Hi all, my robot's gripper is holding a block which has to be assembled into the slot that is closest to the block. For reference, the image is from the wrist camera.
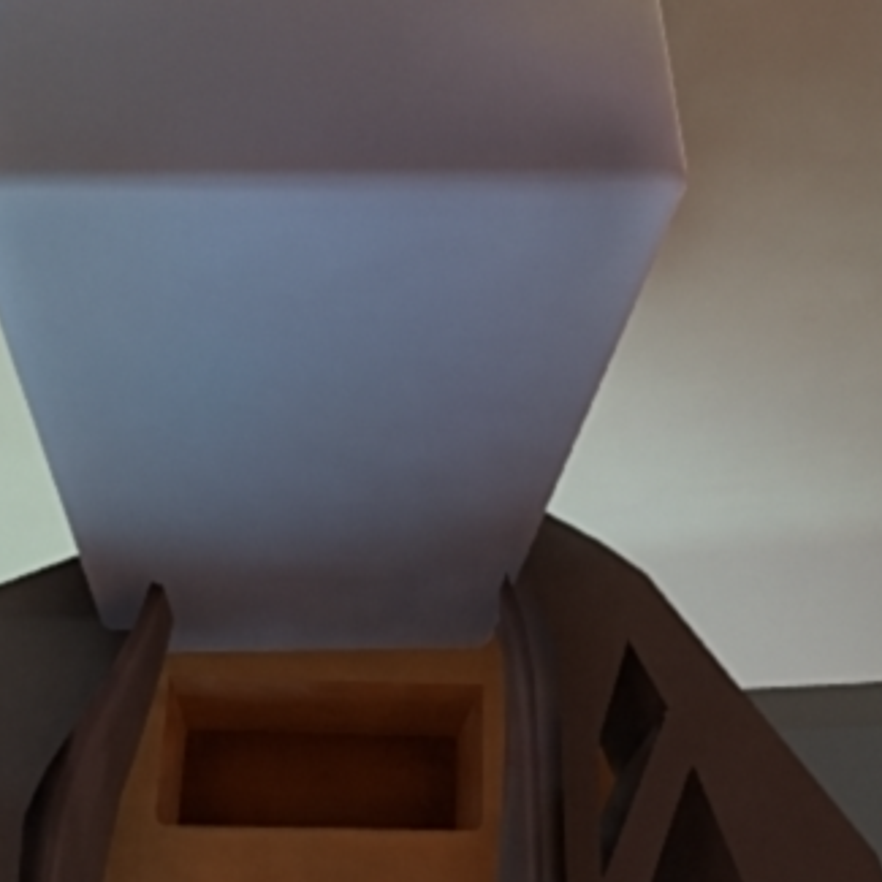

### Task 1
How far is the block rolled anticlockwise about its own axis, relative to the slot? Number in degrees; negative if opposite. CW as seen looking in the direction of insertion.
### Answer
+2
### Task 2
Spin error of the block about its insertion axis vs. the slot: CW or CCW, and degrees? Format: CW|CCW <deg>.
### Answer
CCW 2
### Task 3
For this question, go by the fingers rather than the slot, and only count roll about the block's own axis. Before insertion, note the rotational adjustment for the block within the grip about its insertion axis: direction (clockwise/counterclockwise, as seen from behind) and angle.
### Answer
Clockwise, 2°
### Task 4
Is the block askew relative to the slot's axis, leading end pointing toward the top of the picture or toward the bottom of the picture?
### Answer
Down
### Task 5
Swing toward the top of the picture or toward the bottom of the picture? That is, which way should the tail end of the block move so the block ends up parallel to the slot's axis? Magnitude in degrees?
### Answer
Down, 4°
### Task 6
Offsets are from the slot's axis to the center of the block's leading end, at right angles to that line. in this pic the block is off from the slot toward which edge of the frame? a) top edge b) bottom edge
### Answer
a
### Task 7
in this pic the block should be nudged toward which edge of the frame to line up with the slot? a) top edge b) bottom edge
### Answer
b
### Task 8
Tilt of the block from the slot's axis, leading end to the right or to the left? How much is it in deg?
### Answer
Left, 1°
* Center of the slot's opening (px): (322, 753)
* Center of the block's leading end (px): (302, 581)
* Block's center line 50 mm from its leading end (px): (319, 161)
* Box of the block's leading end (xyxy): [111, 510, 493, 658]
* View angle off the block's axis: 22°
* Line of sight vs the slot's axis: 12°
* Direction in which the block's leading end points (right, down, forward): [-0.03, 0.47, 0.88]
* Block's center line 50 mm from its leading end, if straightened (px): (309, 216)
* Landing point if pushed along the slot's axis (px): (301, 664)
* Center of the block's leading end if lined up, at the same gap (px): (329, 687)
